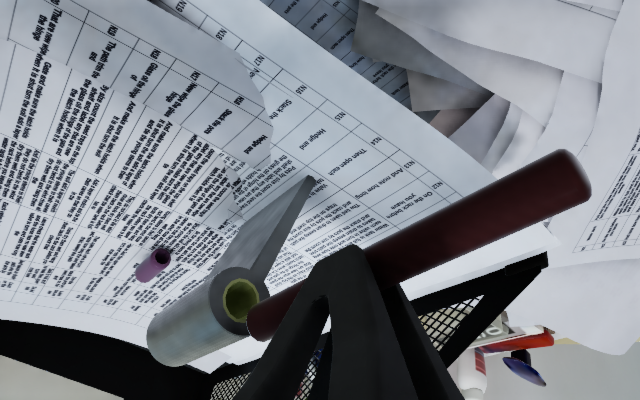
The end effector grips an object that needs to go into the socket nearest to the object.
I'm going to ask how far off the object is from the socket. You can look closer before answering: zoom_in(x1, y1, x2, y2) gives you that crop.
zoom_in(150, 220, 330, 400)
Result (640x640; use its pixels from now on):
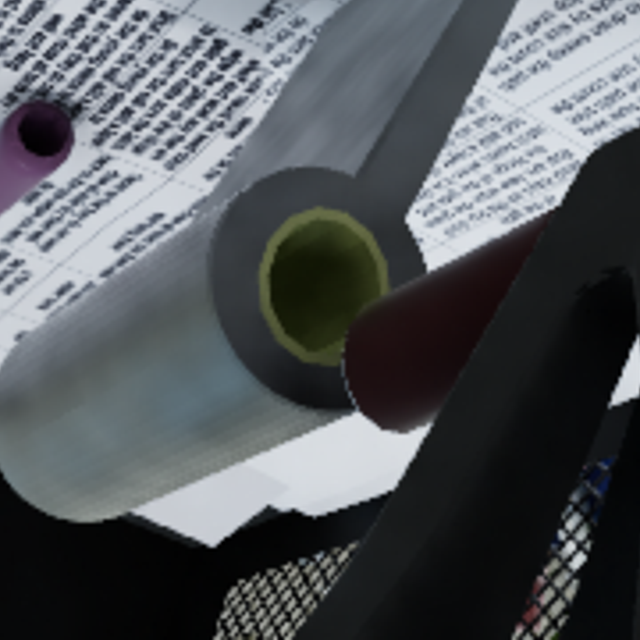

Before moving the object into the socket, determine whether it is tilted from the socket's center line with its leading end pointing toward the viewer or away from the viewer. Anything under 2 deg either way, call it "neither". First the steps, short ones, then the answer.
If it were straight, the object would be seen about 33° from end-on
It's seen about 43° from end-on
Its back end leans 43 - 33 = 10° away from the viewer, so its leading end points toward the viewer
Answer: toward

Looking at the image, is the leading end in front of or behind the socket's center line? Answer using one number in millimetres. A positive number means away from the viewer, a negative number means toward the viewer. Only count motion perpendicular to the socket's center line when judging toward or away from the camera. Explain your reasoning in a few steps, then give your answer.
Leading end at [382, 370], socket at [325, 285]
Gap along the axis ≈ 7.1 mm
Pushed straight in, it lands at [340, 389]
Its miss has a component of 29.8 px toward the viewer
Scale that way ≈ 9.87 px/mm
Offset = 29.8 / 9.87 = 3.0 mm
Answer: -3.0

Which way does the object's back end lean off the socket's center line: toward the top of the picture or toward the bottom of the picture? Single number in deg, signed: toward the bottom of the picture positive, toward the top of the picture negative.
0

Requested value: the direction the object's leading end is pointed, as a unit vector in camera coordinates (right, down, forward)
[-0.70, 0.44, 0.56]

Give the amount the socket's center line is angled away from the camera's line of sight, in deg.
33 deg

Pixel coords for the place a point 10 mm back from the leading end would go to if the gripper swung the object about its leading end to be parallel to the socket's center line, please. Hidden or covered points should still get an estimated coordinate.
[446, 340]

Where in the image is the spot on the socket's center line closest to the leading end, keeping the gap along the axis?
[365, 263]
